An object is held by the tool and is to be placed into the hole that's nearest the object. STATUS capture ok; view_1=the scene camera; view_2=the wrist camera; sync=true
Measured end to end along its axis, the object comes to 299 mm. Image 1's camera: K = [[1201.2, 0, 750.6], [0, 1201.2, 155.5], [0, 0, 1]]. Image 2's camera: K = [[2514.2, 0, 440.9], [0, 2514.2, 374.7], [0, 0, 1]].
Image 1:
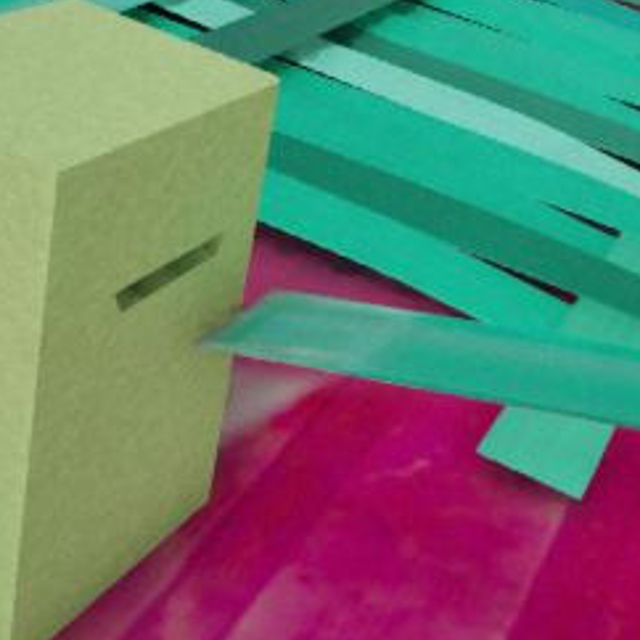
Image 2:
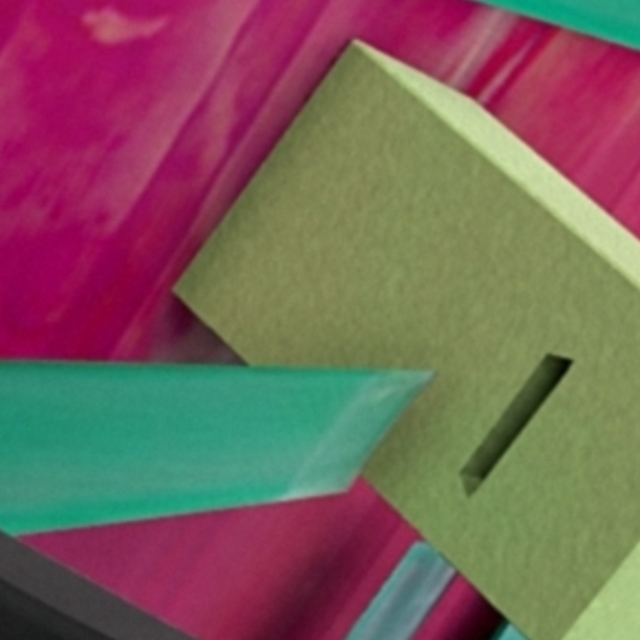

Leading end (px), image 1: x=231, y=316
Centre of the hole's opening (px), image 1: x=172, y=271
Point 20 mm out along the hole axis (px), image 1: x=340, y=341
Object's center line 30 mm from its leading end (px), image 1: x=470, y=359
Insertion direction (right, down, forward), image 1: [-0.93, -0.35, 0.11]
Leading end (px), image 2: x=391, y=430
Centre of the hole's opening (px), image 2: x=511, y=421
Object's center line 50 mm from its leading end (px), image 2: x=205, y=437
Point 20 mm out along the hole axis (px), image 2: x=413, y=394
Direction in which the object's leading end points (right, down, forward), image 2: [0.28, 0.01, 0.96]
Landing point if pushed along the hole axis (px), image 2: x=403, y=433
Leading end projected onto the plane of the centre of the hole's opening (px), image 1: x=211, y=308
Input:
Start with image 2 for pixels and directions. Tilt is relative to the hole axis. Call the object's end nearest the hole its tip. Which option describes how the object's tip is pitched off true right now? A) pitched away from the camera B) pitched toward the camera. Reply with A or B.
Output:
A
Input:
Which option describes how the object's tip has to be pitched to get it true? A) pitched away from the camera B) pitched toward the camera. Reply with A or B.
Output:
B
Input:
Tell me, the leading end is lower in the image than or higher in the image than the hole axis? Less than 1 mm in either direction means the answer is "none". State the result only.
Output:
Lower
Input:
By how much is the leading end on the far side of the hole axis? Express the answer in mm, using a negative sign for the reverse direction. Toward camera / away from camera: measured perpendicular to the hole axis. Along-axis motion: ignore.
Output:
11.5
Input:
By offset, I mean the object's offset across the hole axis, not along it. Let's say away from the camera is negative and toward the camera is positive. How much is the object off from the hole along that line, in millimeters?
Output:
-11.5 mm
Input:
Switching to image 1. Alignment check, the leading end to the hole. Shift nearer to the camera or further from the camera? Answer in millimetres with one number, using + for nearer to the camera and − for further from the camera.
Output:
12.0
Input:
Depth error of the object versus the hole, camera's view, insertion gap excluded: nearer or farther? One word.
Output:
farther
